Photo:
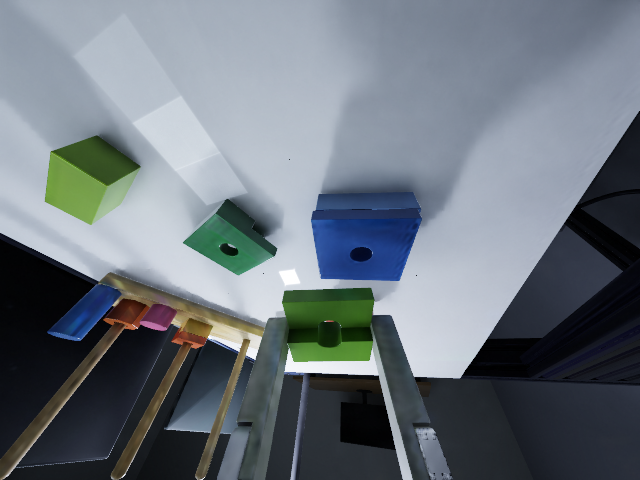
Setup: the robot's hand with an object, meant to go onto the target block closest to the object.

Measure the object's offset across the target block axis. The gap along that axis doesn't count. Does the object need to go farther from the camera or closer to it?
Closer to the camera, by 32.0 mm.

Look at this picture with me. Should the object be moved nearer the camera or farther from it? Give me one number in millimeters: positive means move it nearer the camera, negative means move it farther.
+32.0 mm

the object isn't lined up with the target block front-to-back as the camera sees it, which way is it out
back, away from the camera

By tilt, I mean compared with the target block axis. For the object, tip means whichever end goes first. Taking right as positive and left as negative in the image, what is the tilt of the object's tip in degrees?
-6°

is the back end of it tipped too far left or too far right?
right

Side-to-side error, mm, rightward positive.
-24.4 mm

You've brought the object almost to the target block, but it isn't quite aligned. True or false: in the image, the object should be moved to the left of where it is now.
False

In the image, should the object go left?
No

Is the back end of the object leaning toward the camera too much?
Yes

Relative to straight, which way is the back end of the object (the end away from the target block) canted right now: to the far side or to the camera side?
Camera side

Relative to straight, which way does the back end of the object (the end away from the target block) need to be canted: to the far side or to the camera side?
Far side
